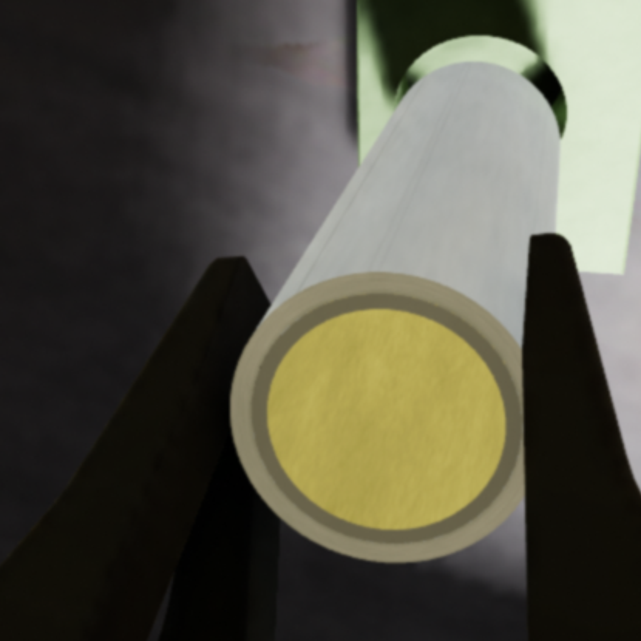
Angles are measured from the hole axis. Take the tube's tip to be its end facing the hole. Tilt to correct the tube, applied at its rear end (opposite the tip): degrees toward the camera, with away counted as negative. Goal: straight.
-18°
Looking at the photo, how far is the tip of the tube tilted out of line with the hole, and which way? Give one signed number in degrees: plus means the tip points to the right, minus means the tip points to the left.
3°
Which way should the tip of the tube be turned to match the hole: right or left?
Left
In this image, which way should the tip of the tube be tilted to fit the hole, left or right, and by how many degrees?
Left, 3 degrees
